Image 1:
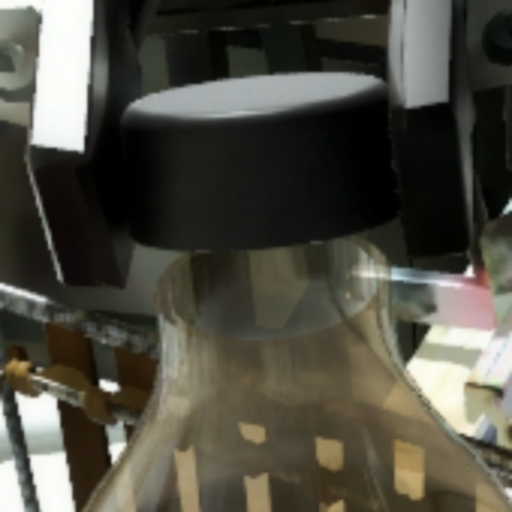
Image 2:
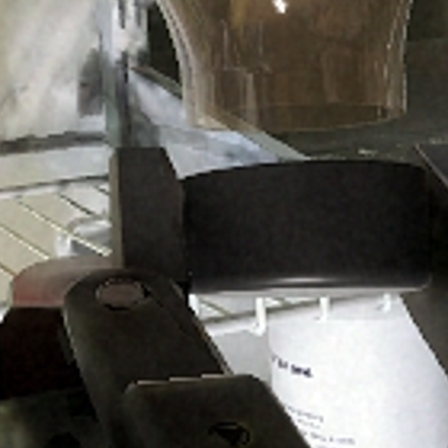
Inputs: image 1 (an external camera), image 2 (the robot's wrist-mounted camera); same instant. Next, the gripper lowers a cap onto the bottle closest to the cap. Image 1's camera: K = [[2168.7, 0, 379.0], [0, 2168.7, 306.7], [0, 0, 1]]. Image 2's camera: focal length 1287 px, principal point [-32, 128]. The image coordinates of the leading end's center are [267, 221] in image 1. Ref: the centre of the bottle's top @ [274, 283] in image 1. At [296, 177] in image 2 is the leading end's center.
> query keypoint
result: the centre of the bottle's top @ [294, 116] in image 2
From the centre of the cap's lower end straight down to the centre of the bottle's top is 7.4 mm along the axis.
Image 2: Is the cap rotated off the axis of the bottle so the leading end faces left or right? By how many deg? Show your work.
Leading end at [296, 177]
10 mm back along its center line: [301, 259]
If it were straight, that would be at [300, 257]
The difference has a component of 1.1 px right
At about 8.47 px/mm, that's 1.1 / 8.47 = 0.1 mm
Its rear end leans asin(0.1 / 10) = 1° that way, so its leading end points left
=> 1° left
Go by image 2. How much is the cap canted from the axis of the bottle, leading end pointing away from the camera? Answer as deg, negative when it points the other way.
+18
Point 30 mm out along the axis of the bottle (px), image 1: [252, 31]
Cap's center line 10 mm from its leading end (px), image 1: [258, 130]
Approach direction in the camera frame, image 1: [0.05, 0.85, 0.52]
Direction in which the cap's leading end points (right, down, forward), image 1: [0.09, 0.97, 0.24]
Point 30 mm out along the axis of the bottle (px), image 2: [305, 354]
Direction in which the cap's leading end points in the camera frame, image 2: [-0.02, -0.98, 0.18]
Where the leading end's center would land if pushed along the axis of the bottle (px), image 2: [293, 117]
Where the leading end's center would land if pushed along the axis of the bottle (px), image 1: [273, 280]
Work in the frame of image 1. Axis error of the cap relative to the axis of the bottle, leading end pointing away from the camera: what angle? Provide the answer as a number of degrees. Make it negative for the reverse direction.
-18
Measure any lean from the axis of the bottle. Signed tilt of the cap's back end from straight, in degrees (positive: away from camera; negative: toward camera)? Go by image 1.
+18°
